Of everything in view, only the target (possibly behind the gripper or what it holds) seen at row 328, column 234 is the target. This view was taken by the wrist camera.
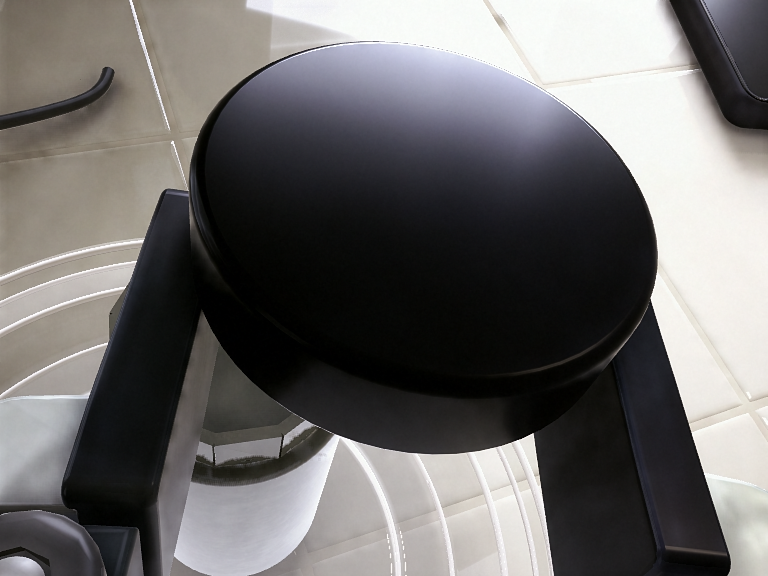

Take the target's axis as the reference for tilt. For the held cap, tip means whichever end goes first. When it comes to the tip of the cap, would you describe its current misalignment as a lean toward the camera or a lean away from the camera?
Toward
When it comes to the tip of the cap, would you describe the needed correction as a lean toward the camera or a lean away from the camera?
Away
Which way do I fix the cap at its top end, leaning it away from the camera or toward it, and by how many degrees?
Toward the camera, 5°
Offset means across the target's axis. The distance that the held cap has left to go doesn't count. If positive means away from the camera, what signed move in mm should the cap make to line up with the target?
+12 mm
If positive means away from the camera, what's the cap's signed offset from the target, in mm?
-12 mm
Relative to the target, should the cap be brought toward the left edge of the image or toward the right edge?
It should be brought toward the left edge.
